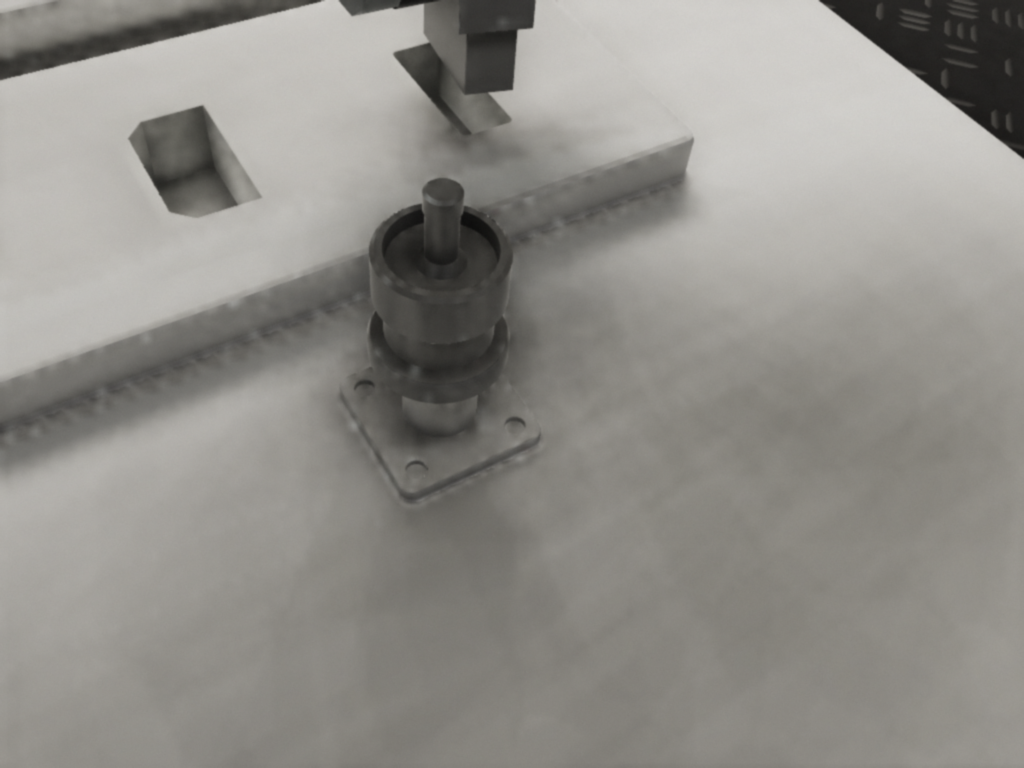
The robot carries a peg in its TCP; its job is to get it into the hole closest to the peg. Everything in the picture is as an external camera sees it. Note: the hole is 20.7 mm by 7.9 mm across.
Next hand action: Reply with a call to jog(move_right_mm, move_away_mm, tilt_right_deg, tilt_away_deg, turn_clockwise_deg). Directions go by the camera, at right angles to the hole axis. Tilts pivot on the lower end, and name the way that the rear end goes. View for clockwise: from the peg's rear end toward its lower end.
jog(-1.9, 4.0, 0, -9, -12)
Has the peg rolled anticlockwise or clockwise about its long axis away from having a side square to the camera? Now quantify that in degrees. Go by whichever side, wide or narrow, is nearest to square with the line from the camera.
19.2° anticlockwise
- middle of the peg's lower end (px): (466, 60)
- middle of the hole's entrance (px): (451, 85)
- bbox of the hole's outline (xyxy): [391, 39, 513, 136]
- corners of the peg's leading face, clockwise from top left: (423, 32), (468, 29), (513, 89), (464, 95)
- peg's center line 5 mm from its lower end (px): (468, 23)
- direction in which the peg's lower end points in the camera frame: [-0.07, 0.73, 0.68]
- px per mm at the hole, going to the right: 7.2
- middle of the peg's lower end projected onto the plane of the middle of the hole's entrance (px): (464, 104)
